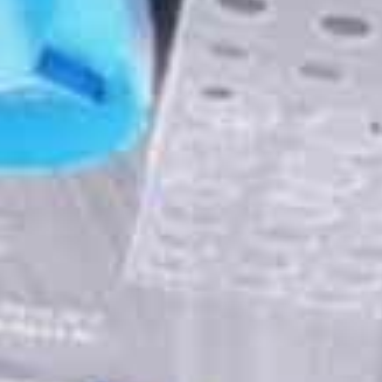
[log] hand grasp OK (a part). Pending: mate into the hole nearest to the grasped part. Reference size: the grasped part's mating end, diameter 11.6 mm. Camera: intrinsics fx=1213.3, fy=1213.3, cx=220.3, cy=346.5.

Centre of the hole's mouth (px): [231, 109]
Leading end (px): [229, 111]
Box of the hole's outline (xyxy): [187, 89, 276, 128]
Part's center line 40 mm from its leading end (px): [224, 352]
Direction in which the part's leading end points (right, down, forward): [0.02, -0.88, 0.47]
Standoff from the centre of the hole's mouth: 3.0 mm
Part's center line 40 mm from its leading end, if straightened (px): [182, 374]
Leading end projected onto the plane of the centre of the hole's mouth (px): [233, 92]

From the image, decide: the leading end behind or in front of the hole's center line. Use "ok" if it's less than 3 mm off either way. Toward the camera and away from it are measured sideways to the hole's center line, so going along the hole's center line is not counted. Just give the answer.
In front

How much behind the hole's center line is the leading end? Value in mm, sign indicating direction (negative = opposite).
-6.0

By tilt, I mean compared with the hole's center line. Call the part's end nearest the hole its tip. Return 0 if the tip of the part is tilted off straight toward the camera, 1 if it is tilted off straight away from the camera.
1

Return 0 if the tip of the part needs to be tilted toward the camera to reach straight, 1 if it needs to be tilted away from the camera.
0

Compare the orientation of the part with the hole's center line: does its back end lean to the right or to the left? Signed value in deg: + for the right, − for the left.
7
